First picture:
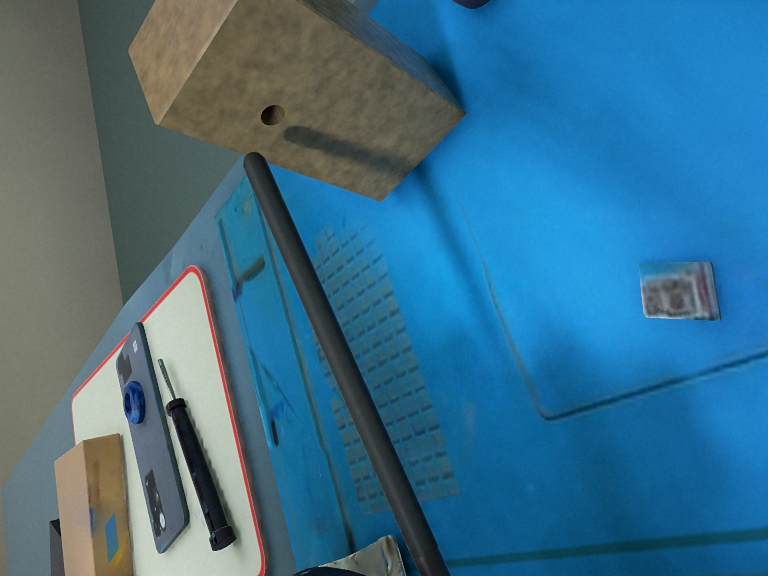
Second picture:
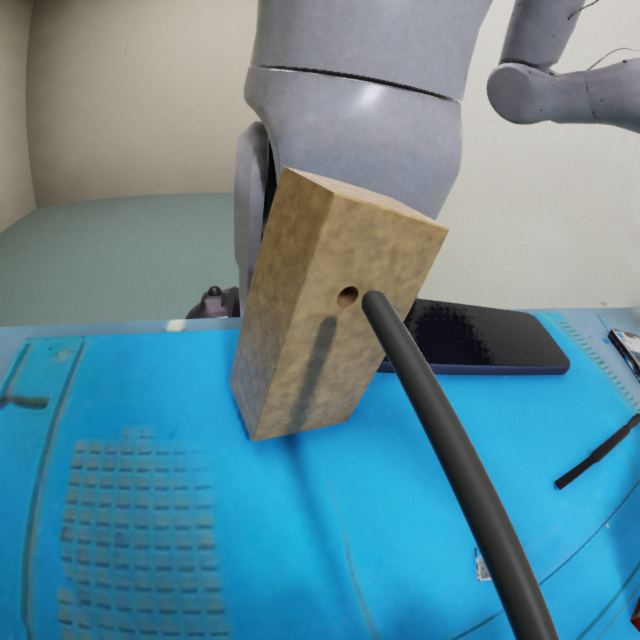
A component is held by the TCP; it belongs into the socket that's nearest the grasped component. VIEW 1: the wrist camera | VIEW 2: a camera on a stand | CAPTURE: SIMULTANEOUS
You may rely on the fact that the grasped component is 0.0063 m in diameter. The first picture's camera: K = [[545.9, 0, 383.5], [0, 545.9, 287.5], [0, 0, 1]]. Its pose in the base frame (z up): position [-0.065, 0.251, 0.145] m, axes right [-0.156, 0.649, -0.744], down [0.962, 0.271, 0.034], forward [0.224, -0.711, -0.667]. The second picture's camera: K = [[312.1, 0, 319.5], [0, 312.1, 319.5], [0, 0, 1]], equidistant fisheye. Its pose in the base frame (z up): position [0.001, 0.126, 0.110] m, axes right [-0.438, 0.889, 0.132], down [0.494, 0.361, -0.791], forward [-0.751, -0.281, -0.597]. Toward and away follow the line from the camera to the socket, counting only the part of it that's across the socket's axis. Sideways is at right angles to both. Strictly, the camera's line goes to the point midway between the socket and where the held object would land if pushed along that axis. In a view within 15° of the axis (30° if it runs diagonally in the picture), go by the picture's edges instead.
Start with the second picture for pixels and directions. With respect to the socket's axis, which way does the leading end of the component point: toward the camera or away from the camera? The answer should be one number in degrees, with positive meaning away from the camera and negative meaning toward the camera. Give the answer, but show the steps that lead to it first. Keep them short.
If it were straight, the component would be seen about 50° from end-on
It's seen about 48° from end-on
Its back end leans 50 - 48 = 2° toward the camera, so its leading end points away from the camera
Answer: 2
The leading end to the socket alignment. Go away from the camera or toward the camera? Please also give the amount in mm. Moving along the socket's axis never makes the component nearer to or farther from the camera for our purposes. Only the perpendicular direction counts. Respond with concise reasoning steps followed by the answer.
The second picture: leading end at [369, 294], socket at [347, 297]
The first picture: leading end at [250, 154], socket at [272, 115]
Let g be the gap along the axis, d the offset away from the second picture's camera, and s the offset downward in the second picture
s ≈ -4.4 mm
In the second picture it looks 3.1 mm out along the axis: 0.74 g + 0.67 d + 0.02 s = 3.1
In the first picture it looks -10.1 mm across the axis (right is positive): 1.0 d + 0.02 s = -10.1
Solving: g = 13.4 mm, d = -10.0 mm
Answer: 10.0 mm away
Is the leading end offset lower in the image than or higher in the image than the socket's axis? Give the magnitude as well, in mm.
4.4 mm higher
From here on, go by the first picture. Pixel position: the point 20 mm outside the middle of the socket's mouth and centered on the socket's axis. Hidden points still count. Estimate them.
[297, 163]
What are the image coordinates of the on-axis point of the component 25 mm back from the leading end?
[285, 233]
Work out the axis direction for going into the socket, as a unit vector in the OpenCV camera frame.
[-0.43, -0.79, 0.44]
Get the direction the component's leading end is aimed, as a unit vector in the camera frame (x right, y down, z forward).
[-0.42, -0.88, 0.24]
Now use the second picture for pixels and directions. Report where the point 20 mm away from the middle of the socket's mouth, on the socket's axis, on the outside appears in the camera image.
[388, 340]
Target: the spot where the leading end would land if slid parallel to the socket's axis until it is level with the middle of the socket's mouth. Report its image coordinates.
[340, 267]
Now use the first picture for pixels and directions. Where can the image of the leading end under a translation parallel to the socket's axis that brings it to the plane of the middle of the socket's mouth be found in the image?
[235, 121]
